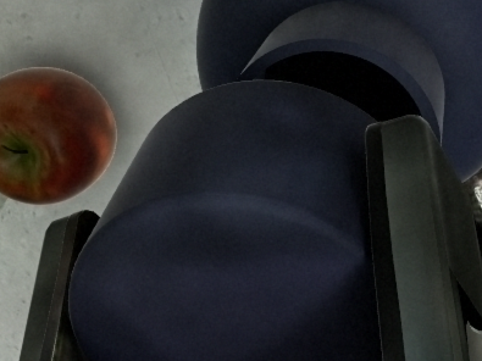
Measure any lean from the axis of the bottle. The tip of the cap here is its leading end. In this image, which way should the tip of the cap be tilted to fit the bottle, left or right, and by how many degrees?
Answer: Right, 5 degrees
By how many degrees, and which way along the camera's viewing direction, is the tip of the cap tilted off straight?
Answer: 4° toward the camera
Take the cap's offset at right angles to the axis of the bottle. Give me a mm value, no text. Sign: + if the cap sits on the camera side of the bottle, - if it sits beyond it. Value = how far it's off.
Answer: -3.0
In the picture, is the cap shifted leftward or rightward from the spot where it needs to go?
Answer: It's shifted leftward.
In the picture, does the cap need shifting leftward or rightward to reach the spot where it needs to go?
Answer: It needs shifting rightward.
